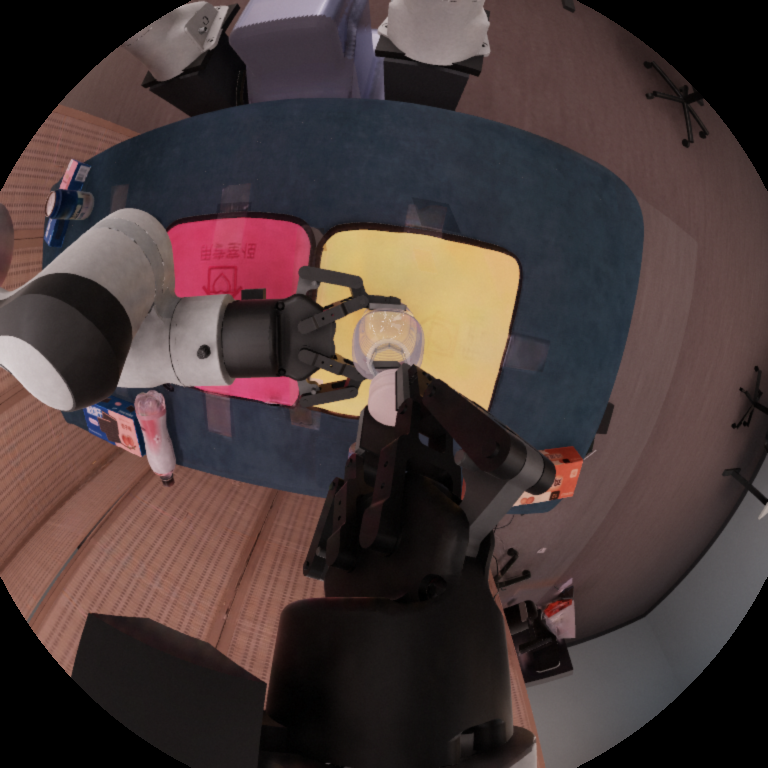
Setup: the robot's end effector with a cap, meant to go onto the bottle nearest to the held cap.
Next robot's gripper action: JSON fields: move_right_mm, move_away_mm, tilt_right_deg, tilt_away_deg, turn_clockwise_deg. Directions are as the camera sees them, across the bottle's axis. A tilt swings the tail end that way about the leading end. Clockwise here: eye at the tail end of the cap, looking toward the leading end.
{"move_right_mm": -3.7, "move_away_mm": -10.3, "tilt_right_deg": 2, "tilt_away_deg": -16, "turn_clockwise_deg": 0}
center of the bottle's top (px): (388, 366)
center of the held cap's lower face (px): (394, 390)
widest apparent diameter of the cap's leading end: 51 px
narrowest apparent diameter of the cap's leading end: 41 px
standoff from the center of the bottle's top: 18.2 mm
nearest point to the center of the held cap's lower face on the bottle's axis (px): (388, 374)
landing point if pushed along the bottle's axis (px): (394, 380)
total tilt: 16°
